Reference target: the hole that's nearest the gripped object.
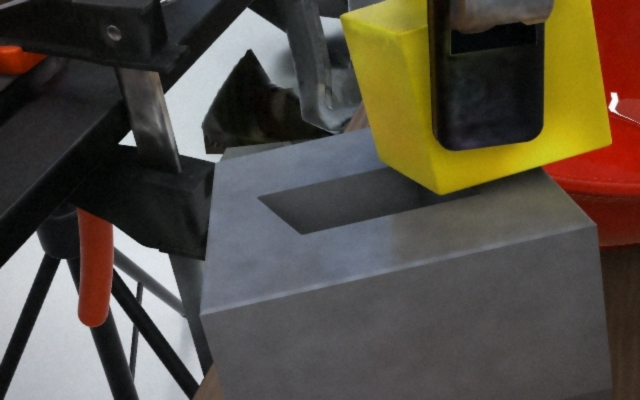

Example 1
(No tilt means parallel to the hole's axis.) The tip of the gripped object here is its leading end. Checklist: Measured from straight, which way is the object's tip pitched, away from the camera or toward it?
The tip is pitched 5° away from the camera.
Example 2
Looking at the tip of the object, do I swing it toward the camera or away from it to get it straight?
Toward
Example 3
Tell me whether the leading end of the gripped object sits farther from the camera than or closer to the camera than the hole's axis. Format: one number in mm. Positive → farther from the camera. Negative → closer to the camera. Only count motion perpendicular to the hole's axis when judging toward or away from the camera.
4
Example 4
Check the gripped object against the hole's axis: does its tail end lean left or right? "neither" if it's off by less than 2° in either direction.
Left
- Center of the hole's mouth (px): (361, 195)
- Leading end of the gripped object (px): (489, 153)
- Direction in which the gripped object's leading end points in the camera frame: [0.27, 0.85, 0.45]
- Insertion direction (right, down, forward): [0.21, 0.90, 0.38]
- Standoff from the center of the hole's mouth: 3 mm
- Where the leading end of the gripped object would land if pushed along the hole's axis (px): (490, 165)
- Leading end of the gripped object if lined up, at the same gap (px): (359, 183)
